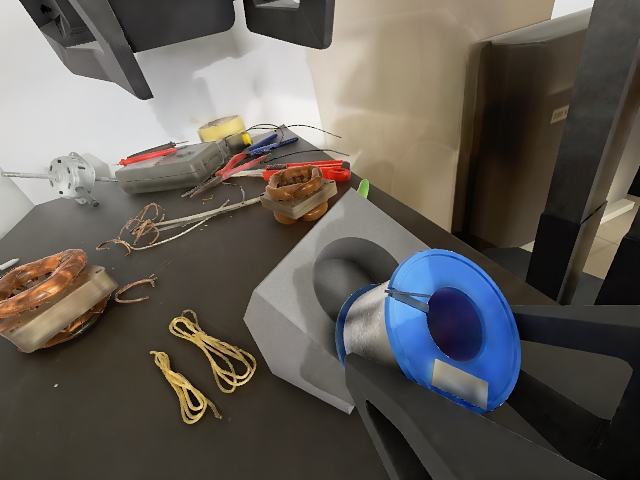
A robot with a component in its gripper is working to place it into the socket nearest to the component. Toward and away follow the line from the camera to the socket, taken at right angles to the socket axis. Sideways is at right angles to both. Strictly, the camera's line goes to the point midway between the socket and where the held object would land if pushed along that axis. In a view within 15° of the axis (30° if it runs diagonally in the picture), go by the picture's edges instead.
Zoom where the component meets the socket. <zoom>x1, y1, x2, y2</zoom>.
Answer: <zoom>160, 100, 540, 480</zoom>
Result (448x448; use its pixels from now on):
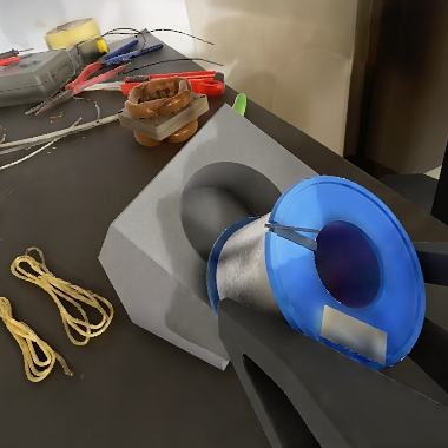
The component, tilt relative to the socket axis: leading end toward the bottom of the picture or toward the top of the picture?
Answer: up
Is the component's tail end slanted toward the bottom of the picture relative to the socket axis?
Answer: yes
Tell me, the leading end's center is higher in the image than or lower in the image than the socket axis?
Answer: lower
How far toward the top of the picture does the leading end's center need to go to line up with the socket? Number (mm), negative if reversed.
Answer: 25.7
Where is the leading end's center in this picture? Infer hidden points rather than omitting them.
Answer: (267, 282)
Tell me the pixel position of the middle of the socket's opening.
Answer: (239, 215)
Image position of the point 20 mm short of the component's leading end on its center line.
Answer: (301, 274)
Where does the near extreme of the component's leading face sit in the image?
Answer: (217, 319)
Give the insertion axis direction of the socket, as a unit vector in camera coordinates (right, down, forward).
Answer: [-0.31, 0.49, 0.82]
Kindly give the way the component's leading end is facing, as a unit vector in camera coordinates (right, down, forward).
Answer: [-0.34, 0.40, 0.85]
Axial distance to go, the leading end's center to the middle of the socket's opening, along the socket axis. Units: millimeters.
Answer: 2.9 mm
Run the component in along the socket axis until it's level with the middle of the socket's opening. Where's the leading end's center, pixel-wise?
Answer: (263, 283)
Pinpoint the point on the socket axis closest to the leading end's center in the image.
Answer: (242, 212)
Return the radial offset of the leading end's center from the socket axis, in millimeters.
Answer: 26.9
